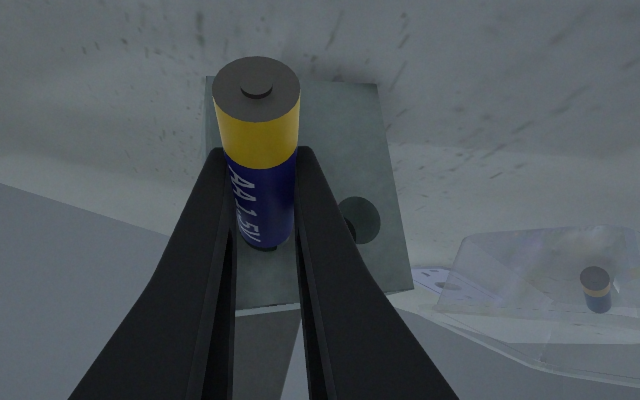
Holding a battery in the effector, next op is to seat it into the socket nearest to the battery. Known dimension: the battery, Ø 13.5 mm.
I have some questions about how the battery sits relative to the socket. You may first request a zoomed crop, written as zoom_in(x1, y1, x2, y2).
zoom_in(190, 60, 420, 290)
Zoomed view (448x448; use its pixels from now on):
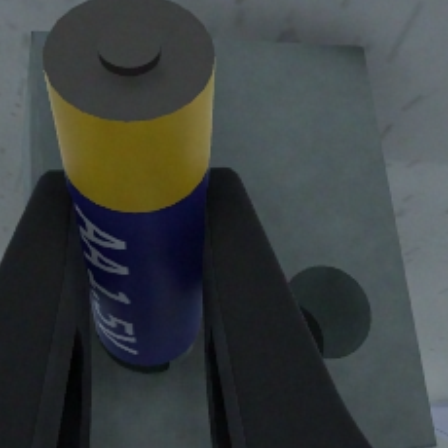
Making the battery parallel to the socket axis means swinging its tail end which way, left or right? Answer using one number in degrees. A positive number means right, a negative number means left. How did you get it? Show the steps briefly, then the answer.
Leading end at [148, 317]
30 mm back along its center line: [139, 185]
If it were straight, that would be at [202, 241]
The difference has a component of 63.0 px left
At about 10.14 px/mm, that's 63.0 / 10.14 = 6.2 mm
Its tail end leans asin(6.2 / 30) = 12° that way, so its leading end points right
Final answer: 12
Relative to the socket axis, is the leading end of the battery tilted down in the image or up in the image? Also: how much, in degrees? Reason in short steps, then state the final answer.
Leading end at [148, 317]
30 mm back along its center line: [139, 185]
If it were straight, that would be at [202, 241]
The difference has a component of 53.1 px up in the image
At about 9.53 px/mm, that's 53.1 / 9.53 = 5.6 mm
Its tail end leans asin(5.6 / 30) = 11° that way, so its leading end points down in the image
Final answer: 11° down
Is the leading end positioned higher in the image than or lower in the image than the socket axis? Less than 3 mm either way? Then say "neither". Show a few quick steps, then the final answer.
Leading end at [148, 317], socket at [147, 322]
Gap along the axis ≈ 10.4 mm
Pushed straight in, it lands at [135, 336]
Its miss has a component of 14.8 px down in the image
Scale that way ≈ 6.9 px/mm
Offset = 14.8 / 6.9 = 2.1 mm
Final answer: neither
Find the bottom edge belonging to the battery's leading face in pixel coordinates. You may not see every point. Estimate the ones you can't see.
[146, 366]
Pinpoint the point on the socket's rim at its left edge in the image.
[95, 318]
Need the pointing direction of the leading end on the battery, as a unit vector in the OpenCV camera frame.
[-0.08, 0.48, 0.87]
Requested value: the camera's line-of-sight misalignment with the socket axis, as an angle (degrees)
17
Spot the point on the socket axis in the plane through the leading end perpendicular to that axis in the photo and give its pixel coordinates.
[161, 302]
